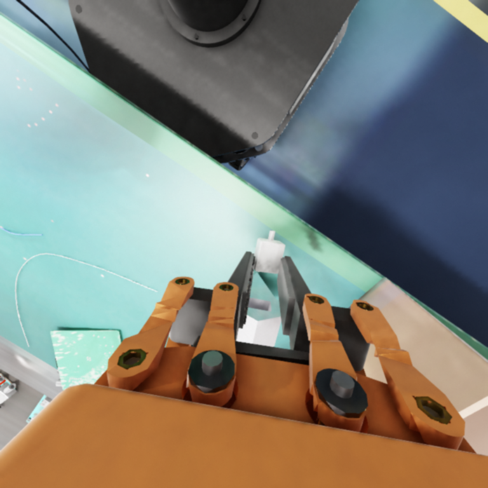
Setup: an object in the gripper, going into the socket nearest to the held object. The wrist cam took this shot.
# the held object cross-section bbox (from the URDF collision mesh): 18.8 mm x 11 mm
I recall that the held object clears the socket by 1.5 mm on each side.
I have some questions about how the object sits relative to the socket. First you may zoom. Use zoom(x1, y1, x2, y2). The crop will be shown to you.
zoom(180, 210, 330, 360)
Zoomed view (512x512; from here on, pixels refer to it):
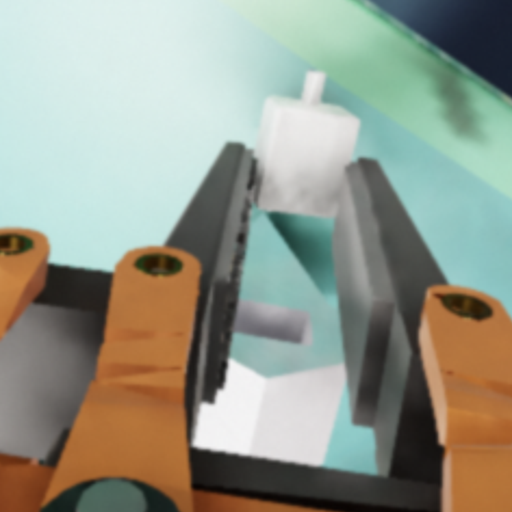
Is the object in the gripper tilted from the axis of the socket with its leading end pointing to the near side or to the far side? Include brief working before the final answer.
If it were straight, the object would be seen about 67° from end-on
It's seen about 72° from end-on
Its rear end leans 72 - 67 = 5° to the far side, so its leading end points to the near side
Answer: Near side
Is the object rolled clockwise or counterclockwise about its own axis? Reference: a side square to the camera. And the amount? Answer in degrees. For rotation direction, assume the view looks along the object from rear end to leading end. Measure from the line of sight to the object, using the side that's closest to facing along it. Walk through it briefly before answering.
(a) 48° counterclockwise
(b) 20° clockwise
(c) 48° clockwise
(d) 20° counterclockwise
Across its leading end, its midline runs from [249, 200] to [329, 211]
Square to the camera, that would run from [248, 195] to [331, 216]
So it's rolled about 20° counterclockwise
Answer: d
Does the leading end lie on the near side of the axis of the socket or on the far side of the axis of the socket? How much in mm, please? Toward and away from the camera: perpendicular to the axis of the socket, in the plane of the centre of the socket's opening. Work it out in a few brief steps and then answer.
Leading end at [289, 206], socket at [265, 320]
Gap along the axis ≈ 27.6 mm
Pushed straight in, it lands at [265, 312]
Its miss has a component of 7.1 px to the far side
Scale that way ≈ 2.36 px/mm
Offset = 7.1 / 2.36 = 3.0 mm
Answer: Far side, 3.0 mm
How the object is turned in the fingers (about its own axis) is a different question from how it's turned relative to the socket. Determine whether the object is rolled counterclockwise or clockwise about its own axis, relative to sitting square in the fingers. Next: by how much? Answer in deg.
Counterclockwise, 16°
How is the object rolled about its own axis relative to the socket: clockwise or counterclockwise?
Counterclockwise
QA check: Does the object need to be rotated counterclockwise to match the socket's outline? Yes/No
No
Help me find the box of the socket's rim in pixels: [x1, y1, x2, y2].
[216, 295, 314, 346]
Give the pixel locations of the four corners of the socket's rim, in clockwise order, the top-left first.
[219, 295], [309, 311], [314, 346], [216, 329]
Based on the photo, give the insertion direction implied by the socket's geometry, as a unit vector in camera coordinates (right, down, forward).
[-0.17, 0.94, 0.30]
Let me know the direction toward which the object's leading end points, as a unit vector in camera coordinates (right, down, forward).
[-0.20, 0.96, 0.22]
